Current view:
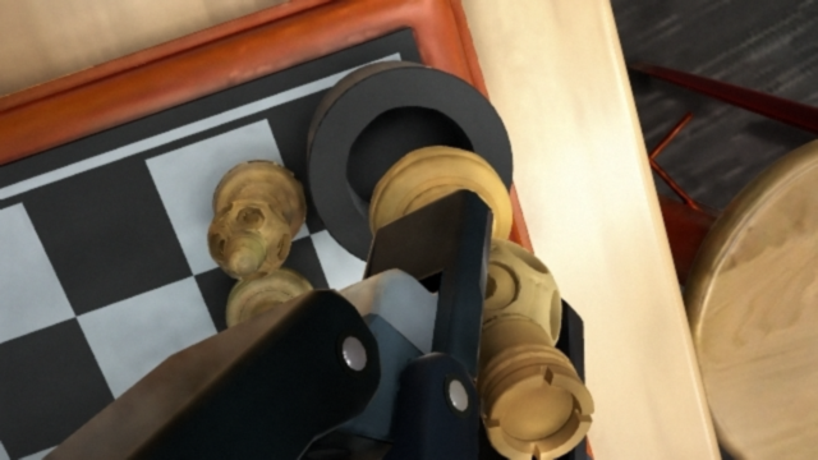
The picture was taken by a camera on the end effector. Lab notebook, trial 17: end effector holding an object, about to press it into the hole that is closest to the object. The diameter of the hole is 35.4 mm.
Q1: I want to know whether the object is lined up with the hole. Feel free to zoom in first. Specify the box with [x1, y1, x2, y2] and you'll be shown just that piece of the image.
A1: [280, 20, 720, 460]
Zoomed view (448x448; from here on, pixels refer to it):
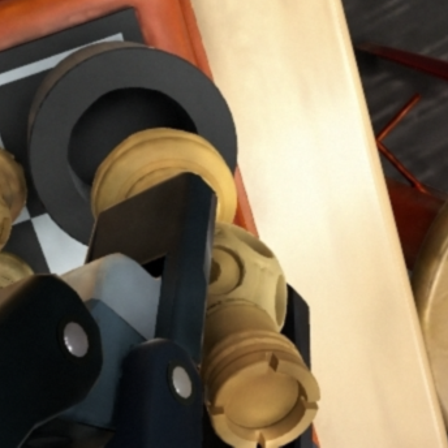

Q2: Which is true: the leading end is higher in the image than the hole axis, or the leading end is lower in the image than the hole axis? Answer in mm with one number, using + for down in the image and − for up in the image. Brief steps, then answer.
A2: Leading end at [159, 192], hole at [134, 154]
Gap along the axis ≈ 35.0 mm
Pushed straight in, it lands at [138, 163]
Its miss has a component of 9.2 px down in the image
Scale that way ≈ 3.75 px/mm
Offset = 9.2 / 3.75 = 2.5 mm
Answer: +2.5

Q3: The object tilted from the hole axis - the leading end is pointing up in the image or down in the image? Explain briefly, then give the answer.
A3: Leading end at [159, 192]
50 mm back along its center line: [218, 309]
If it were straight, that would be at [208, 259]
The difference has a component of 52.6 px down in the image
At about 5.77 px/mm, that's 52.6 / 5.77 = 9.1 mm
Its rear end leans asin(9.1 / 50) = 10° that way, so its leading end points up in the image
Answer: up

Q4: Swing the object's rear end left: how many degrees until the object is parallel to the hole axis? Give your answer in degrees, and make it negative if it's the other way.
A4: +3
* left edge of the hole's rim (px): [66, 156]
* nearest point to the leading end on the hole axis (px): [155, 182]
